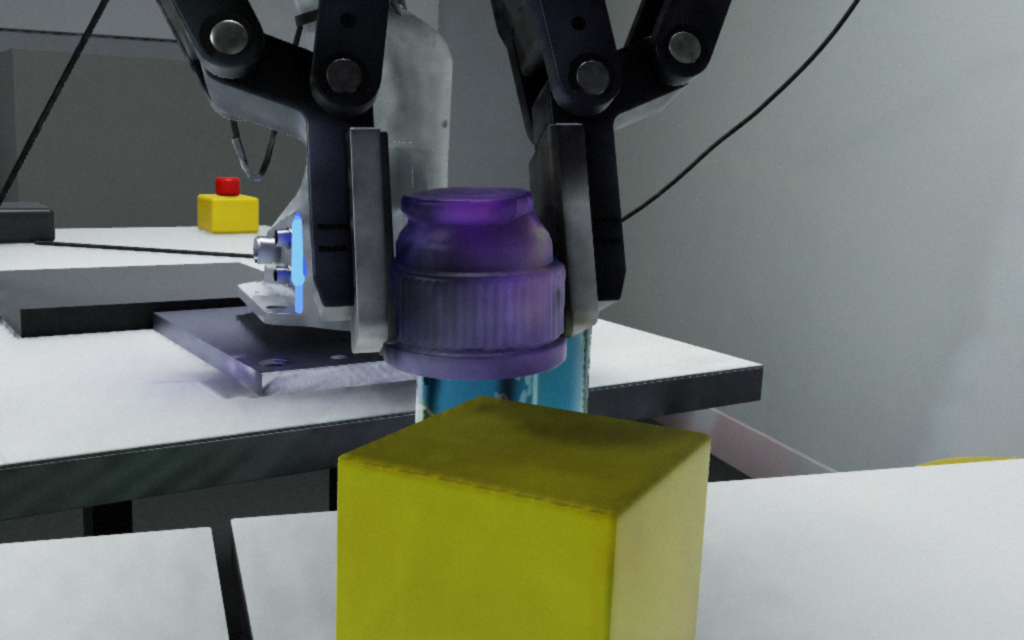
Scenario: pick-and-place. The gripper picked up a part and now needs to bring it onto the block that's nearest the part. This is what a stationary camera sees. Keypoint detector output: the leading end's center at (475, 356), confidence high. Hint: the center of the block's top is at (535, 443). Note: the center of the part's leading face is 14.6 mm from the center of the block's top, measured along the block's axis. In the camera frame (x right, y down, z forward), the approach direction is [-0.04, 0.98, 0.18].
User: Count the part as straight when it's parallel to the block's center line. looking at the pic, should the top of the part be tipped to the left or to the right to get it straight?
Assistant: right
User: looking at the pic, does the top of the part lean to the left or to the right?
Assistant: left
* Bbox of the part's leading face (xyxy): [383, 335, 566, 381]
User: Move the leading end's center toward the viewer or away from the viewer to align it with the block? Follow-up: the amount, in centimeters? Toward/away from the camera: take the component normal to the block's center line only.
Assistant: 0.20 cm toward
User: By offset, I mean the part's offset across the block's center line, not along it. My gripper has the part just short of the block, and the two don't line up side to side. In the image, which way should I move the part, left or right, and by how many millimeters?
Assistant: Right, 11.3 mm
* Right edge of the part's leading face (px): (566, 356)
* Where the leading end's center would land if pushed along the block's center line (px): (471, 437)
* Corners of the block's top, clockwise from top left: (334, 453), (479, 393), (713, 433), (616, 515)
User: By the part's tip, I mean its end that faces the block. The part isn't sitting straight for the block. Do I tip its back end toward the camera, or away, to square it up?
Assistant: Away
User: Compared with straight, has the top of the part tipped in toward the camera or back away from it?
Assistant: It has tipped 2 degrees in toward the camera.
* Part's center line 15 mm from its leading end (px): (474, 272)
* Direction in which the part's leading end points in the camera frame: [0.00, 0.98, 0.22]
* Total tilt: 3°
